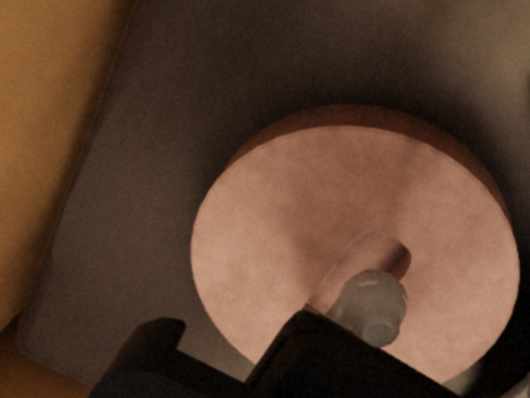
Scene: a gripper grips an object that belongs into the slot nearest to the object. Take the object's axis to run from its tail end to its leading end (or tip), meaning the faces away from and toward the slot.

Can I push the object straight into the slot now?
Not yet. Tilt the object's tail end 10° left, pivoting on its leading end. Then push it straight in.

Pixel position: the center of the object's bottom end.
(346, 324)

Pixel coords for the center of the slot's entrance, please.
(353, 288)

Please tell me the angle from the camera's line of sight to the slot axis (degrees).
36°

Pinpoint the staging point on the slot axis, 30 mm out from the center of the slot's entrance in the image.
(342, 347)

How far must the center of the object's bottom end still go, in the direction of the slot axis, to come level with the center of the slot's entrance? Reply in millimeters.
19.2 mm

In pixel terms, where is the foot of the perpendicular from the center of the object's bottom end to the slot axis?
(346, 324)

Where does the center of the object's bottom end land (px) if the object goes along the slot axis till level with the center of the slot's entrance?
(352, 288)
